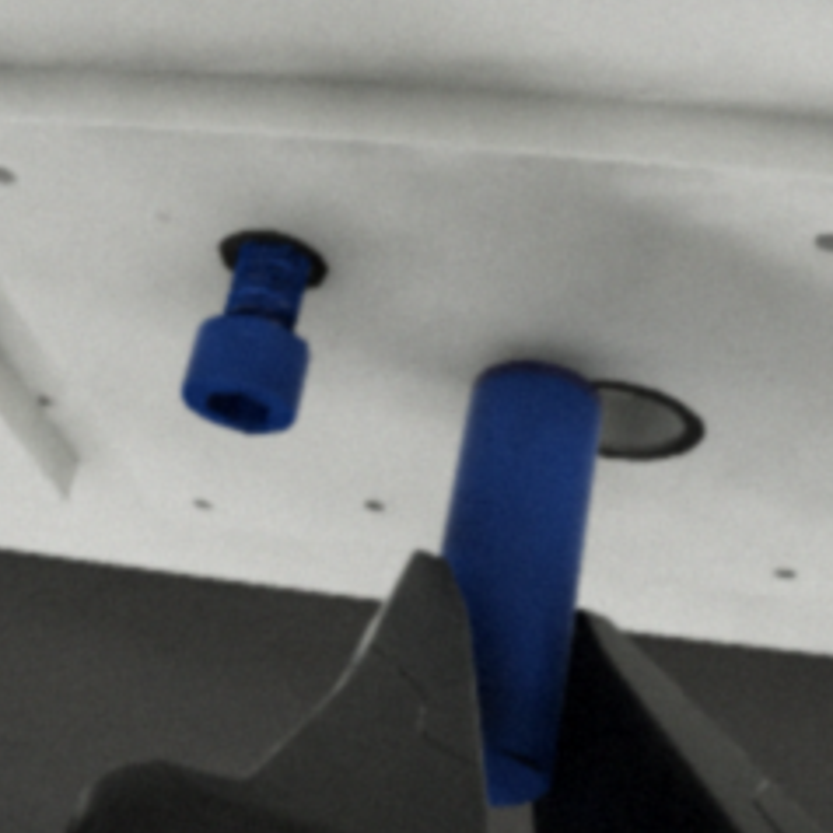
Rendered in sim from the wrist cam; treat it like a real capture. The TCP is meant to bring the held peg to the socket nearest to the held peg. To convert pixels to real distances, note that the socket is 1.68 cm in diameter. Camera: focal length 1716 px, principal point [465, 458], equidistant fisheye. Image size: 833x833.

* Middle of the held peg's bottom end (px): [537, 397]
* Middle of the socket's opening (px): [617, 422]
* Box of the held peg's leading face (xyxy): [470, 356, 603, 436]
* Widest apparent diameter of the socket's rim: 138 px
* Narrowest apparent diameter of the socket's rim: 60 px
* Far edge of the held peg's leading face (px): [532, 435]
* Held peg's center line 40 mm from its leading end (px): [487, 695]
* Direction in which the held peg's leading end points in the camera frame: [0.16, -0.82, 0.55]
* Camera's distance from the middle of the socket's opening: 21.4 cm
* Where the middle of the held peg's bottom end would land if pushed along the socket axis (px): [540, 380]
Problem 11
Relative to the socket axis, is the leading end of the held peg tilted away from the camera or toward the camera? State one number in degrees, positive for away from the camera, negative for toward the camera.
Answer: 9
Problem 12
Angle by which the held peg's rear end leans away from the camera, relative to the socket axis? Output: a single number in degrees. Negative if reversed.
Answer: -9
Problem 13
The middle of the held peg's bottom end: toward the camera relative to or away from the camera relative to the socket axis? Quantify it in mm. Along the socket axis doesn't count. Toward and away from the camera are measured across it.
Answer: Toward, 7.8 mm
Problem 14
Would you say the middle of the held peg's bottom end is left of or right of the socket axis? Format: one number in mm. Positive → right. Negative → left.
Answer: -10.1
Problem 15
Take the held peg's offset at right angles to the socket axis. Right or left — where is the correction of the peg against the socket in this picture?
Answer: Right
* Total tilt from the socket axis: 9°
